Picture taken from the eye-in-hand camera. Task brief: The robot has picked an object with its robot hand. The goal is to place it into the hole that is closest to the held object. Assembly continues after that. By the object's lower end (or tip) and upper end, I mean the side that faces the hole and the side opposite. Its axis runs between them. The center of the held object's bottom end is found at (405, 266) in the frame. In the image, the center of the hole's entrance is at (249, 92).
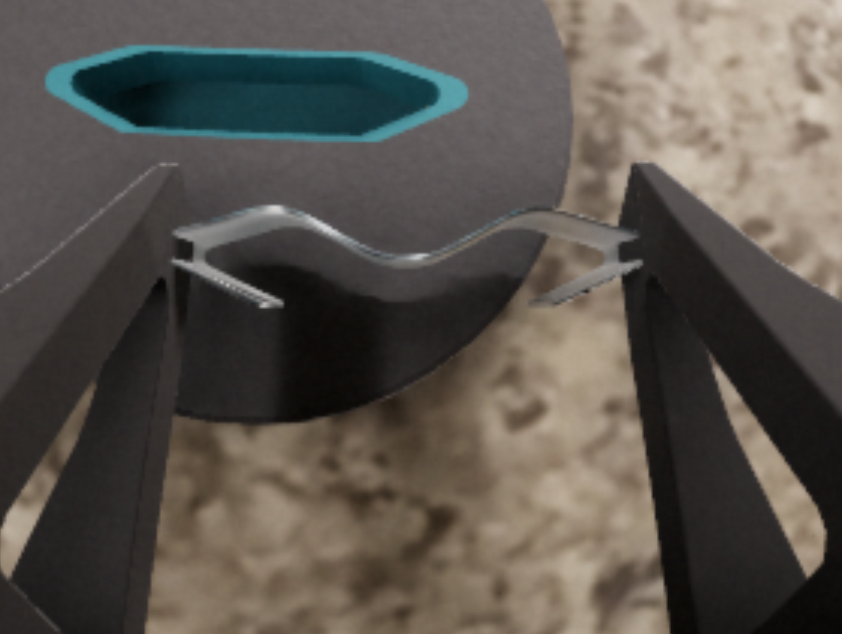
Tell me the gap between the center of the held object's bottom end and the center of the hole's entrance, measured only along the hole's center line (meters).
0.0041 m
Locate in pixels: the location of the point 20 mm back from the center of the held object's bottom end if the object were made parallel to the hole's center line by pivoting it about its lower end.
(411, 237)
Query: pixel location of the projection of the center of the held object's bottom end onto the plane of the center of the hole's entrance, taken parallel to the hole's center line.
(403, 271)
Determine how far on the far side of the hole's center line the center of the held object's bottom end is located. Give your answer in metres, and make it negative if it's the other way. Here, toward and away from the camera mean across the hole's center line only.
-0.0331
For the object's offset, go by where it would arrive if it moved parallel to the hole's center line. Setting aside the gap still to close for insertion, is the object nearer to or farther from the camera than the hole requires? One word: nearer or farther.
nearer
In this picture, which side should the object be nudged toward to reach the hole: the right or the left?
It should be nudged toward the left.
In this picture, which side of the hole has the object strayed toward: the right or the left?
It has strayed toward the right.
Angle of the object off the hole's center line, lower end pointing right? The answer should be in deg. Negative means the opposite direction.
3.2
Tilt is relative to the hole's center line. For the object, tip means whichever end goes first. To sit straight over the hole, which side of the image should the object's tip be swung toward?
Left
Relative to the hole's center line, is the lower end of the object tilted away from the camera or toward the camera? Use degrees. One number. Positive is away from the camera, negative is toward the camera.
7.9
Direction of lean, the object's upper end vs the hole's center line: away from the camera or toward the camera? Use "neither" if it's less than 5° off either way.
toward
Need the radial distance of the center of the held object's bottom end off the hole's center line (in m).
0.0382 m
